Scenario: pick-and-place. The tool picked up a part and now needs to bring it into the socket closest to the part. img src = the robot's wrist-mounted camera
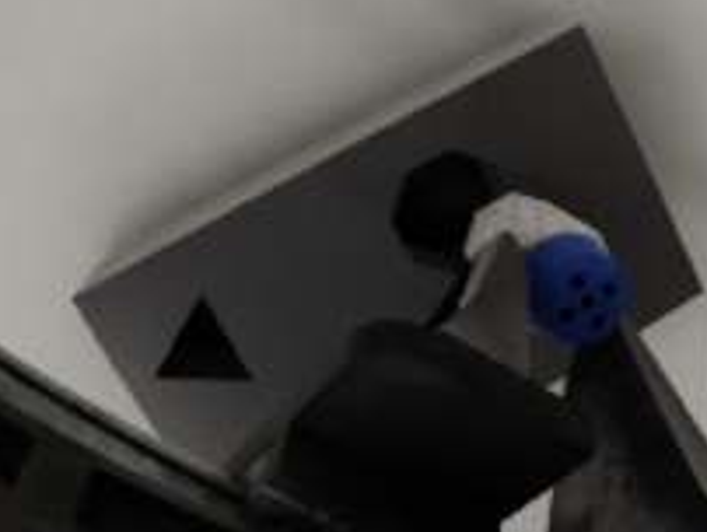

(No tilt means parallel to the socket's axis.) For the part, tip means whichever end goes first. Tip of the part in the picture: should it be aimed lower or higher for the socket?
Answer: lower

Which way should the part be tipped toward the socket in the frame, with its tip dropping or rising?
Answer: dropping

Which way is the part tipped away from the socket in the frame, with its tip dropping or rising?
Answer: rising

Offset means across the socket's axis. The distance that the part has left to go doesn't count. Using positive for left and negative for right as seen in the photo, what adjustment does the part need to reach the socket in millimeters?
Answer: +11.7 mm

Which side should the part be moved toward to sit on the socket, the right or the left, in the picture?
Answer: left

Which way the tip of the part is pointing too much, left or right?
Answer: It points too much to the left.

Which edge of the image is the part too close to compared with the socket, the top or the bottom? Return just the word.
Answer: bottom

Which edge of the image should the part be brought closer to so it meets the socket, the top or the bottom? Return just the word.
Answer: top

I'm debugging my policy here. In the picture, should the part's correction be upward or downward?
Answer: Upward
